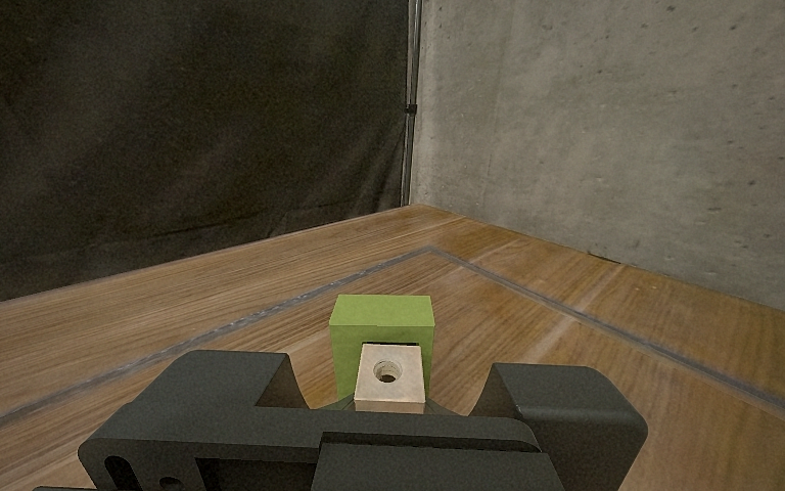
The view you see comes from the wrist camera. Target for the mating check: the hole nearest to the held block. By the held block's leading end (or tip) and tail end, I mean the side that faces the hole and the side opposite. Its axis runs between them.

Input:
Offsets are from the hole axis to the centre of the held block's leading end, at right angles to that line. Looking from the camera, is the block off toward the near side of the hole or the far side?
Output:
Near side
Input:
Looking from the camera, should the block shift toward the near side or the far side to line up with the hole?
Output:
Far side
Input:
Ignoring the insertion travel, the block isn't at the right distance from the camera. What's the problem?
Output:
It's too close to the camera.
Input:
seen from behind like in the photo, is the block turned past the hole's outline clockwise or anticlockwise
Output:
clockwise
